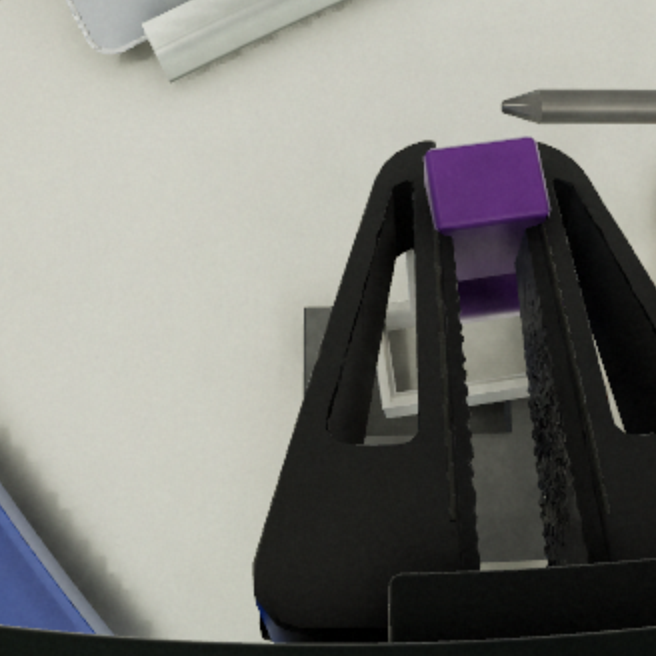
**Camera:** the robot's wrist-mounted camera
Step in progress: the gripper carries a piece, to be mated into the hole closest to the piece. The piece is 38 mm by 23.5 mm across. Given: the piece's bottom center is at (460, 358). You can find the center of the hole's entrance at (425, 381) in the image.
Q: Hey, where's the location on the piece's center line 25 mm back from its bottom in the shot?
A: (463, 334)
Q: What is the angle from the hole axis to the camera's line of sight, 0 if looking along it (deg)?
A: 9 deg
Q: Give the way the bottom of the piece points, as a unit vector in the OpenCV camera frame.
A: [-0.02, 0.34, 0.94]
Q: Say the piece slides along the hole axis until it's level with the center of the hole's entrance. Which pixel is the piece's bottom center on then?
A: (459, 363)
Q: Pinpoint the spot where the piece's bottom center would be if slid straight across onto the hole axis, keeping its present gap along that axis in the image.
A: (425, 376)
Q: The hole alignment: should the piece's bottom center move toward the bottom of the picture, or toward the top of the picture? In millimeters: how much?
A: Down, 4.4 mm
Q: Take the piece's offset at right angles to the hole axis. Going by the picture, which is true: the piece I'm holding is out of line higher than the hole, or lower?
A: higher
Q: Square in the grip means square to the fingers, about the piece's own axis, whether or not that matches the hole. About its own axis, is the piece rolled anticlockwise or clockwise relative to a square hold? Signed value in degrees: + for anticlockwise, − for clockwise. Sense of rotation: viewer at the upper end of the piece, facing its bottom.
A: 7
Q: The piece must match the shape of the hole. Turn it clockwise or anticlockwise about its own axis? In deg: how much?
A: Clockwise, 7 deg
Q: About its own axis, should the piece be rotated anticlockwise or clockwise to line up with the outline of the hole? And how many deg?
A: Clockwise, 7 deg
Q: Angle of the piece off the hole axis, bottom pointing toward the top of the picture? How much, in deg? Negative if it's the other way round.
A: -1
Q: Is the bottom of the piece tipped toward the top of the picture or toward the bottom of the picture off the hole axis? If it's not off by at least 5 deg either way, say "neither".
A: neither
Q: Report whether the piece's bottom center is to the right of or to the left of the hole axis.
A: Right
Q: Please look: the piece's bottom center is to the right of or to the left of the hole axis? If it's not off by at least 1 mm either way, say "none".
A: Right
